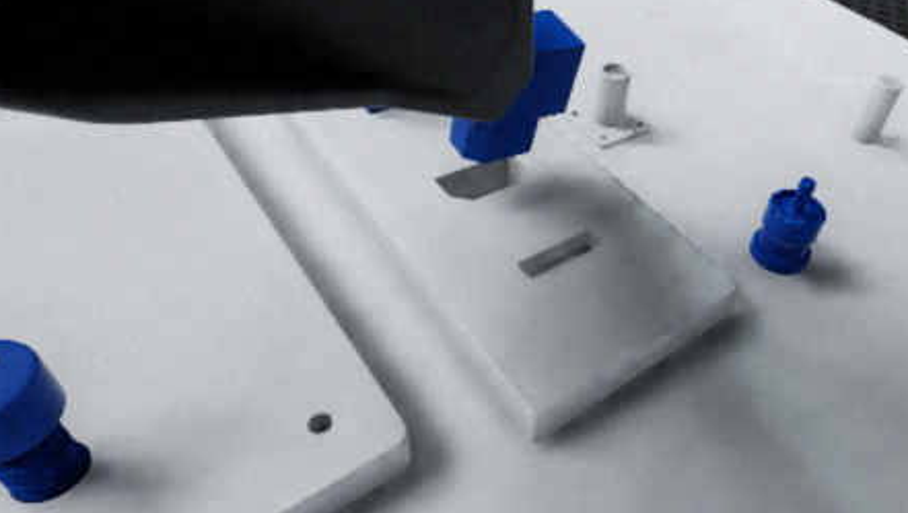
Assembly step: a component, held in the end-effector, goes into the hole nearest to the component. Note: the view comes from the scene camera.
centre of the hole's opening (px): (485, 177)
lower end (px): (496, 144)
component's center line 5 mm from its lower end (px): (500, 126)
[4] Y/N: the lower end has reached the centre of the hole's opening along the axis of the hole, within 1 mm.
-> no
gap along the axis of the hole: 9.1 mm
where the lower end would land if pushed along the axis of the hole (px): (495, 179)
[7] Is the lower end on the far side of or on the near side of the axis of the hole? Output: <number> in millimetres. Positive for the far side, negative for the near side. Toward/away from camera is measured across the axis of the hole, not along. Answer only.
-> -0.6
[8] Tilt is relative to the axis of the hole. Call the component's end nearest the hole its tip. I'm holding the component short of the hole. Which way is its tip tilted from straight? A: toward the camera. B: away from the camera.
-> B
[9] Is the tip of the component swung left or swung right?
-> It's swung left.
